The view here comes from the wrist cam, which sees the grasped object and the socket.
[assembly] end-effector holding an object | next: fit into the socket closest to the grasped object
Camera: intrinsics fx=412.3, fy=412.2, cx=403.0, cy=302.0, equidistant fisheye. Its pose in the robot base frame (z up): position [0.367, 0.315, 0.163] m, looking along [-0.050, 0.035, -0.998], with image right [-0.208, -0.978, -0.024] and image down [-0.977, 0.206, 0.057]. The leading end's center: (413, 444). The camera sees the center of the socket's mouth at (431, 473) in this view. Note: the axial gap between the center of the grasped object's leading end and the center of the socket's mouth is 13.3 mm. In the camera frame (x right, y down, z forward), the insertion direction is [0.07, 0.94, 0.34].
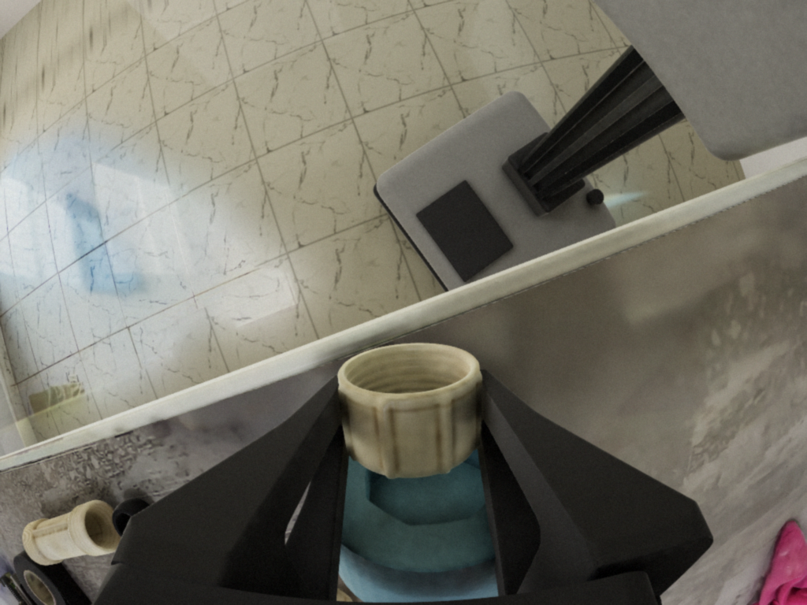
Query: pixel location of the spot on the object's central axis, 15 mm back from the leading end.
(410, 398)
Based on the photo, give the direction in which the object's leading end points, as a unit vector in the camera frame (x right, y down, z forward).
[0.07, 0.97, 0.22]
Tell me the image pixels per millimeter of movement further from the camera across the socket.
2.2
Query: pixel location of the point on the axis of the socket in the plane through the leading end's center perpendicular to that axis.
(429, 441)
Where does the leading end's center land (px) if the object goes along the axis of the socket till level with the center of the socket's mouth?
(416, 476)
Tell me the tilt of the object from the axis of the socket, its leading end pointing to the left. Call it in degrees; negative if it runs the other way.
0
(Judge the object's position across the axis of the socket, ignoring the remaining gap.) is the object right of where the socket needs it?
no
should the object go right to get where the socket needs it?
yes
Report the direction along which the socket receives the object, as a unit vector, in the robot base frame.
[-0.95, 0.14, -0.29]
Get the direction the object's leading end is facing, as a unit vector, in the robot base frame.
[-0.98, 0.14, -0.17]
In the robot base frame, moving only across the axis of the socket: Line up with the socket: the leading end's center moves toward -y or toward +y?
-y
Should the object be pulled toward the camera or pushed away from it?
pushed
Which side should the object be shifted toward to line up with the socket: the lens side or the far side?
the far side
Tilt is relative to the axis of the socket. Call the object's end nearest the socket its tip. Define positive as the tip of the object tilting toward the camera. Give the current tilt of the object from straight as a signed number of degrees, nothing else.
7
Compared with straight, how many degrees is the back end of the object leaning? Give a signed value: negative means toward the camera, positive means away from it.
+7°
